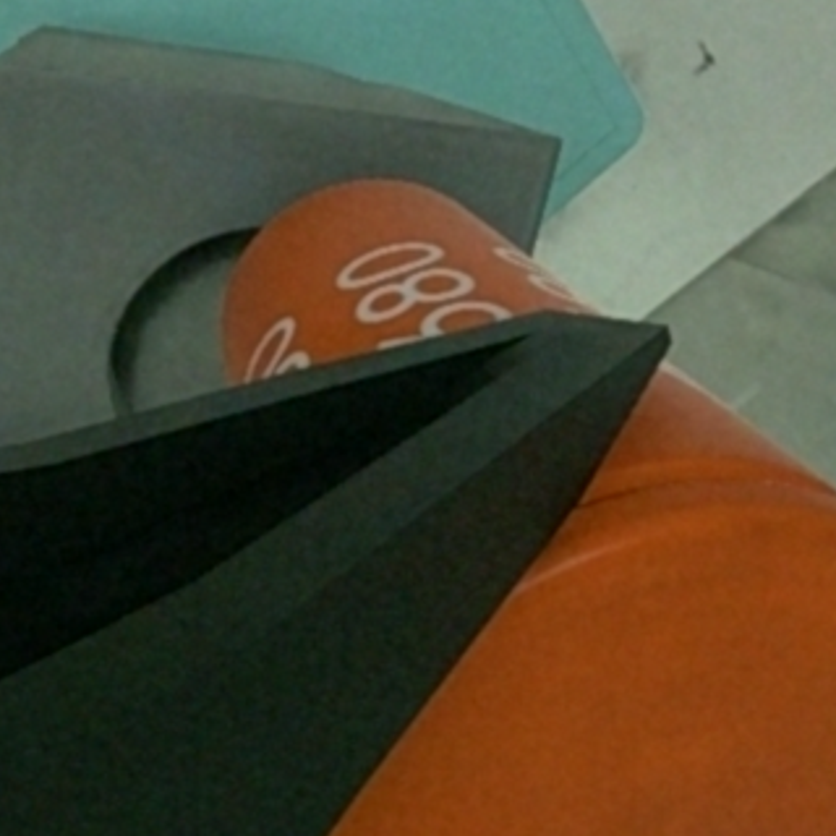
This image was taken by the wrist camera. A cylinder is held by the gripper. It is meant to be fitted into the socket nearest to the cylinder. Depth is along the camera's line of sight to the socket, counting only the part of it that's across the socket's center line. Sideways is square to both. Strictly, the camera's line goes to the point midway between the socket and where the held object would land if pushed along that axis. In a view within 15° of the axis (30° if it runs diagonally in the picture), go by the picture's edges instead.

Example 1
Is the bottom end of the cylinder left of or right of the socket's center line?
right
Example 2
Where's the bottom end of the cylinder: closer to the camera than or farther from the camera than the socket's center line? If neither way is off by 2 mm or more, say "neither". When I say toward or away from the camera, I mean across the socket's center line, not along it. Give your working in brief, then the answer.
Leading end at (366, 323), socket at (261, 371)
Gap along the axis ≈ 10.2 mm
Pushed straight in, it lands at (348, 300)
Its miss has a component of 18.4 px closer to the camera
Scale that way ≈ 5.24 px/mm
Offset = 18.4 / 5.24 = 3.5 mm
Answer: closer
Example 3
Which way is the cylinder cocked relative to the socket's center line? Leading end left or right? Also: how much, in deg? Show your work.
Leading end at (366, 323)
50 mm back along its center line: (485, 521)
If it were straight, that would be at (515, 513)
The difference has a component of 30.4 px left
At about 10.0 px/mm, that's 30.4 / 10.0 = 3.0 mm
Its tail end leans asin(3.0 / 50) = 3° that way, so its leading end points right
Answer: right, 3°
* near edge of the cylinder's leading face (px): (300, 198)
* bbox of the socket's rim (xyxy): [110, 229, 403, 497]
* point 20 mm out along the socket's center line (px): (285, 430)
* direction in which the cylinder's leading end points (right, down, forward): [-0.16, -0.39, 0.91]
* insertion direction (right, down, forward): [-0.22, -0.38, 0.90]
